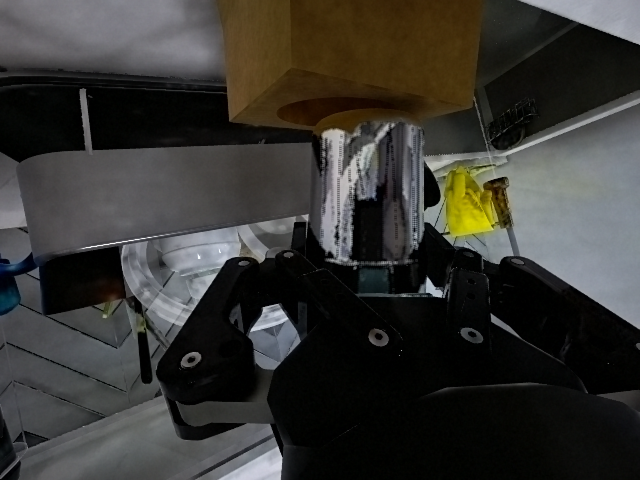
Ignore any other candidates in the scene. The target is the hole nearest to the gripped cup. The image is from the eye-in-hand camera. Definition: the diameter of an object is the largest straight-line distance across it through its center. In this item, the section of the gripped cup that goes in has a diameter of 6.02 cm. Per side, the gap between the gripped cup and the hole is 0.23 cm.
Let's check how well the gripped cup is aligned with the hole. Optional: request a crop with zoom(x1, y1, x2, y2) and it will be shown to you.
zoom(240, 0, 630, 390)
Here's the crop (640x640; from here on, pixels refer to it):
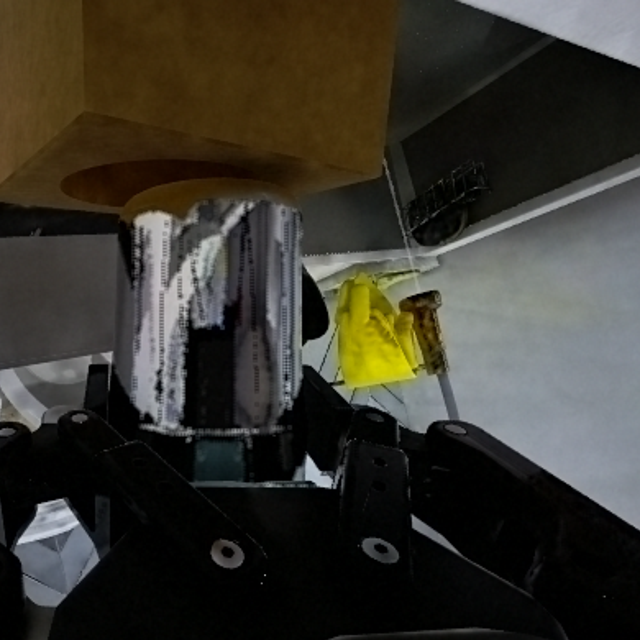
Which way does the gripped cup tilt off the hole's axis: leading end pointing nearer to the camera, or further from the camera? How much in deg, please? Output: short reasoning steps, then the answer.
If it were straight, the gripped cup would be seen about 79° from end-on
It's seen about 75° from end-on
Its tail end leans 79 - 75 = 4° nearer to the camera, so its leading end points further from the camera
Answer: further, 4°
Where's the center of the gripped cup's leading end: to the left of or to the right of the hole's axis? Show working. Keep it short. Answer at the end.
Leading end at (207, 203), hole at (159, 189)
Gap along the axis ≈ 4.8 mm
Pushed straight in, it lands at (208, 187)
Its miss has a component of 48.5 px to the right
Scale that way ≈ 3.11 px/mm
Offset = 48.5 / 3.11 = 15.6 mm
Answer: right
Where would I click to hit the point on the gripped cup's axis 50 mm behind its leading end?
(204, 358)
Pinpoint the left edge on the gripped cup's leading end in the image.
(125, 205)
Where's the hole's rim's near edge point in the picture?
(153, 159)
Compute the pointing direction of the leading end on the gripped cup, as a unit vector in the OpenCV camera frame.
[0.00, -0.99, -0.13]
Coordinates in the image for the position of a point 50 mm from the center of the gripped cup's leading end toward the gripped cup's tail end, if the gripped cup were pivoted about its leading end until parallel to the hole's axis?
(202, 357)
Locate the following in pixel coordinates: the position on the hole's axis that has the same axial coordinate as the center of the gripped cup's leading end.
(159, 205)
